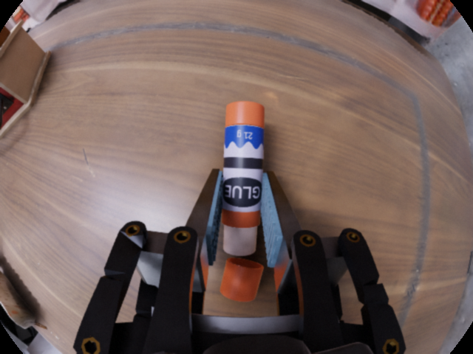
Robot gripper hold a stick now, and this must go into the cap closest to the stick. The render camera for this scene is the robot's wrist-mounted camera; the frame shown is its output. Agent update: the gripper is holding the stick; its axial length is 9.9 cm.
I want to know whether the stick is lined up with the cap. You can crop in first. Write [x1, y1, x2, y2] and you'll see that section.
[190, 110, 380, 300]
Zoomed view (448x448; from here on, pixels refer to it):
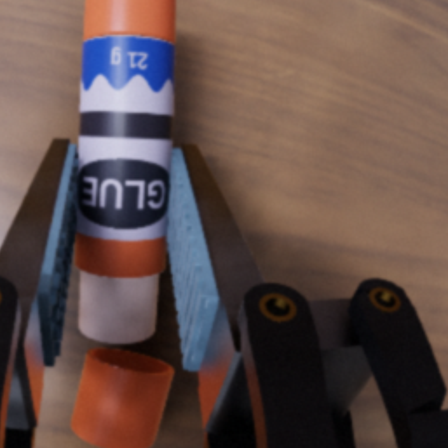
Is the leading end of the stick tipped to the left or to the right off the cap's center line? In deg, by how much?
Right, 9°
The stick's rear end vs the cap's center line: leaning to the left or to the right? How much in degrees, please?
Left, 9°
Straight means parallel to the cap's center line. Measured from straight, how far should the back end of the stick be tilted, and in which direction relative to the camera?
16°, away from the camera
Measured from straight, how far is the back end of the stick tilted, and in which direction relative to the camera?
16°, toward the camera
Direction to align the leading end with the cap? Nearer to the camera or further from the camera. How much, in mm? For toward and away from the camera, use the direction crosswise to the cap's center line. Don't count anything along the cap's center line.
Can't tell exactly from this view: probably between 8 mm nearer and 3 mm further. I'd look again from closer, or from another side.
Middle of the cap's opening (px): (130, 360)
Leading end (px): (116, 327)
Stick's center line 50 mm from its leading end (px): (124, 162)
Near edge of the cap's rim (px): (129, 370)
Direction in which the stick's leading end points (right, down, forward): [-0.04, 1.00, 0.05]
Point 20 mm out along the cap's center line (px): (146, 296)
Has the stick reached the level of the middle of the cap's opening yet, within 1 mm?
No
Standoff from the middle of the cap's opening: 8 mm
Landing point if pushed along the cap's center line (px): (110, 353)
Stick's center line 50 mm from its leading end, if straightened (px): (152, 168)
